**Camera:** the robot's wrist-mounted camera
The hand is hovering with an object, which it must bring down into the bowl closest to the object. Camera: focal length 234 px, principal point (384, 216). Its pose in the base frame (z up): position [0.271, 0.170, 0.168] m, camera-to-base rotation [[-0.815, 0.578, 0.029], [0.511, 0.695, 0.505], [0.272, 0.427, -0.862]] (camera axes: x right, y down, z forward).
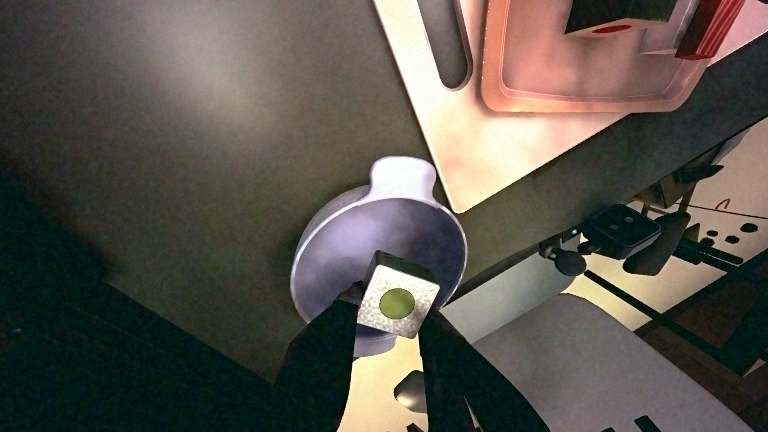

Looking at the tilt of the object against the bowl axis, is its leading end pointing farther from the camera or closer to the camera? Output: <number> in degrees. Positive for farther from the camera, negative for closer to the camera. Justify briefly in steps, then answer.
If it were straight, the object would be seen about 46° from end-on
It's seen about 31° from end-on
Its back end leans 46 - 31 = 15° closer to the camera, so its leading end points farther from the camera
Answer: 15

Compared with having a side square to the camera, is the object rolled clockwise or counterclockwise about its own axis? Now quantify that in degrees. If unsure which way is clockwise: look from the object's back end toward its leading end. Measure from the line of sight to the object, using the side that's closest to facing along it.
clockwise, 33 deg

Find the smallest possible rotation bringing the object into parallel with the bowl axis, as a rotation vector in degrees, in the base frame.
[-16, -3, 0]

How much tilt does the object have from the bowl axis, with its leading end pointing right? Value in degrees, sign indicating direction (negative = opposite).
7

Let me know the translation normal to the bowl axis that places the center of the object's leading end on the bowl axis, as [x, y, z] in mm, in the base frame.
[2.5, 0.9, 0.0]

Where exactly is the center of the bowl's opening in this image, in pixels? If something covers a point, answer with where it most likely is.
(387, 279)

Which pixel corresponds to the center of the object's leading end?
(392, 283)

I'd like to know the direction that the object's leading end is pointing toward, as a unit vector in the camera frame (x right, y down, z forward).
[-0.08, -0.25, 0.97]

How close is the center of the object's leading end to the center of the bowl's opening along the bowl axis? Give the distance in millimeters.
6.6 mm

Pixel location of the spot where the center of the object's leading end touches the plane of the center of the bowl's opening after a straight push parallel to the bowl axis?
(389, 276)

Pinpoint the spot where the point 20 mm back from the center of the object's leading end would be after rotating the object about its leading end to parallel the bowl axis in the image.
(403, 307)
